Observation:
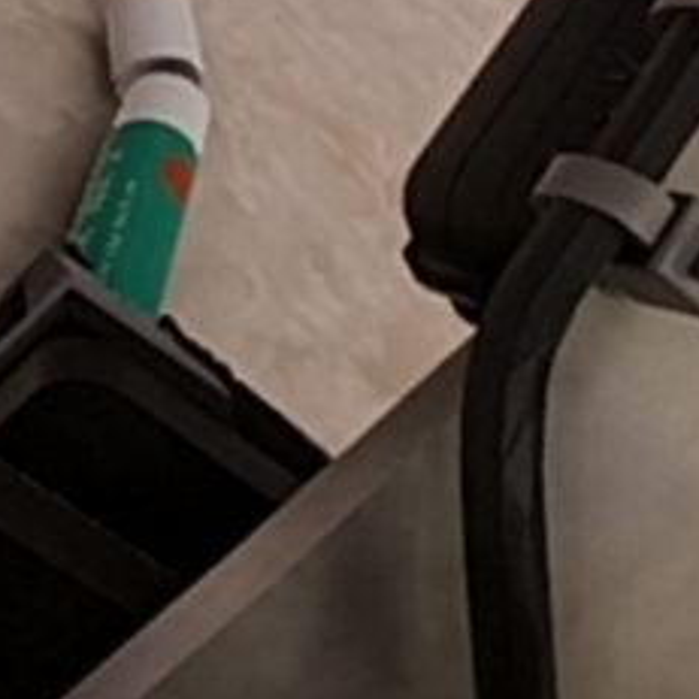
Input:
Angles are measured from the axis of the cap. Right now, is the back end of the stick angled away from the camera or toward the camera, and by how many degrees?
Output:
Toward the camera, 16 degrees

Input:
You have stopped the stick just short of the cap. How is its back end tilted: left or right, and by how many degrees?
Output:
Left, 16°

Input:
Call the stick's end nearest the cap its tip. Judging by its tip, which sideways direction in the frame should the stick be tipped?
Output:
Left

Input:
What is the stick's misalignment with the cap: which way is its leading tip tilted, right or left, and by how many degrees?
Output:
Right, 16 degrees

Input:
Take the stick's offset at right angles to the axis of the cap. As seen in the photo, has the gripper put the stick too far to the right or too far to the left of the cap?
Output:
It has put it too far to the right.
